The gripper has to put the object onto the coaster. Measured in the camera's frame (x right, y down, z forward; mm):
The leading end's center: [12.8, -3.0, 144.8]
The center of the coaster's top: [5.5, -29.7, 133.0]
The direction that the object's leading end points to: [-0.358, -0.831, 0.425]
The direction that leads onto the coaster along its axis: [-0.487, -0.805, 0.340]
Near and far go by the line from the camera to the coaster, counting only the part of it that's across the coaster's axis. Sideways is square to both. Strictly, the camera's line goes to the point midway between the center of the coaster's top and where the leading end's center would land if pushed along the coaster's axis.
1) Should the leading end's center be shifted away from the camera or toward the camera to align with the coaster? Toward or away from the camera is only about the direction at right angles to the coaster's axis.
Toward
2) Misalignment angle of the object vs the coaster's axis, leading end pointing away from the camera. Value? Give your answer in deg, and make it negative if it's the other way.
6
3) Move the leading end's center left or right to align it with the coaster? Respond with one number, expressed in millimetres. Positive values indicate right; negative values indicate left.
10.1
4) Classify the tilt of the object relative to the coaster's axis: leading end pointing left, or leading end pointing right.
Right
